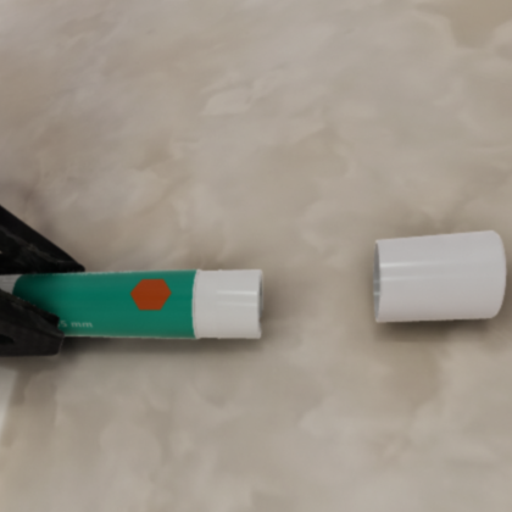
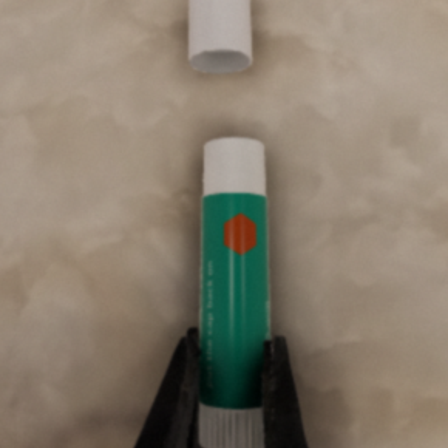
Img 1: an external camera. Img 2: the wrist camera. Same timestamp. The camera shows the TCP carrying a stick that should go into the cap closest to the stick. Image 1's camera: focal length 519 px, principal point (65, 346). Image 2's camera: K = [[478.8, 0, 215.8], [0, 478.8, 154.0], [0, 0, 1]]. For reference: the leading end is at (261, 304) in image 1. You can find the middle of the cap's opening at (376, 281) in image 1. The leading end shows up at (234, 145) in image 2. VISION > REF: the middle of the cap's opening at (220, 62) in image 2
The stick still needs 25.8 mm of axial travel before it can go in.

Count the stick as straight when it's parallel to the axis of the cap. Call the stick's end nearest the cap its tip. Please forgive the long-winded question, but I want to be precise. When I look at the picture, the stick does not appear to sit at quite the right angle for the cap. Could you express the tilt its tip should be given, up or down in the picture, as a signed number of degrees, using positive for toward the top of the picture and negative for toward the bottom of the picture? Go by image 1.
+3°

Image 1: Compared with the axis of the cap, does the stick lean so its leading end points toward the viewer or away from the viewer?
away
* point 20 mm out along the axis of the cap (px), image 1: (285, 286)
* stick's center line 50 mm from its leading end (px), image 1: (82, 304)
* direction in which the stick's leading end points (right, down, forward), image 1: [0.92, 0.03, -0.40]
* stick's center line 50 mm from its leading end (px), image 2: (234, 323)
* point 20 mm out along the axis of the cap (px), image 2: (221, 125)
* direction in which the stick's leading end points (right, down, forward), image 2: [0.01, -0.96, 0.27]
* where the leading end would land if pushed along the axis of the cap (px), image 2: (232, 64)
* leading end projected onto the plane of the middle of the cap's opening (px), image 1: (376, 298)

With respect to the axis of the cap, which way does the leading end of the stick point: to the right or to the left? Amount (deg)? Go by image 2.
right, 1°
